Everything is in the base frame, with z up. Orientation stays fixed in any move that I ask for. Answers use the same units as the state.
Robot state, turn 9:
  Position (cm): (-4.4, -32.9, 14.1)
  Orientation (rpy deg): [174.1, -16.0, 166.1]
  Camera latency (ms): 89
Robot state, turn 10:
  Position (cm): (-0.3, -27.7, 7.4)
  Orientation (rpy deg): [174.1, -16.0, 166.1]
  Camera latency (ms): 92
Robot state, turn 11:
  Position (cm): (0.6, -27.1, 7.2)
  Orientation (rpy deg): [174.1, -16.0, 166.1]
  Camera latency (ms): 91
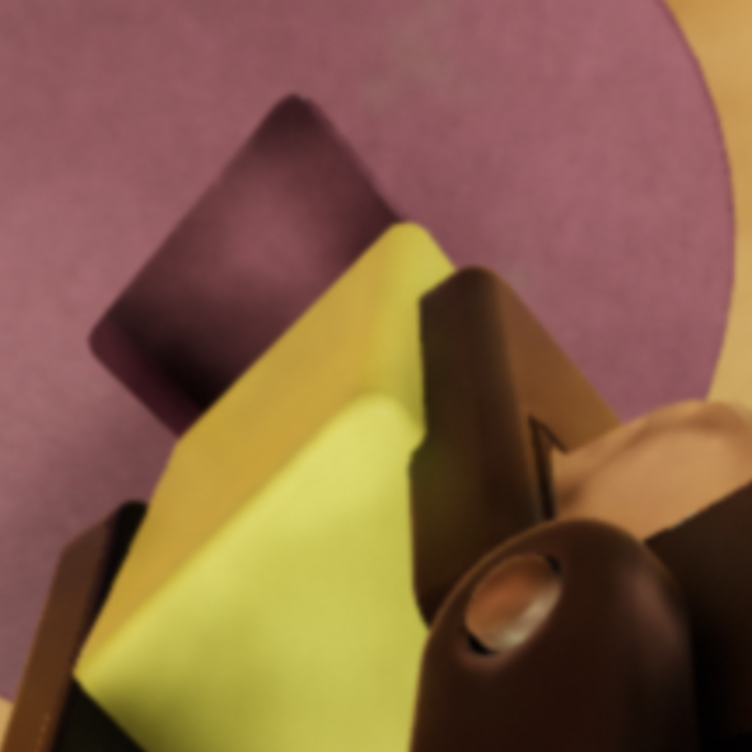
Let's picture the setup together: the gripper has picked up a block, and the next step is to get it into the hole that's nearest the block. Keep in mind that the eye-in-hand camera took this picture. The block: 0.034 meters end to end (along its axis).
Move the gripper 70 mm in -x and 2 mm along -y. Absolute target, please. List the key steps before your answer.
Now at (0.6, -27.1, 7.2)
Move by (-7.0, -0.2, 0.0)
x: 0.6 - 7.0 = -6.4
y: -27.1 - 0.2 = -27.3
z: 7.2 + 0.0 = 7.2
Final answer: (-6.4, -27.3, 7.2)
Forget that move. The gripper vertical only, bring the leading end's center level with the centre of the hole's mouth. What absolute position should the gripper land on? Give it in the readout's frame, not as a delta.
(0.6, -27.1, 4.9)
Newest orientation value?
[174.1, -16.0, 166.1]
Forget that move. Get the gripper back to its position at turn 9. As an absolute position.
(-4.4, -32.9, 14.1)
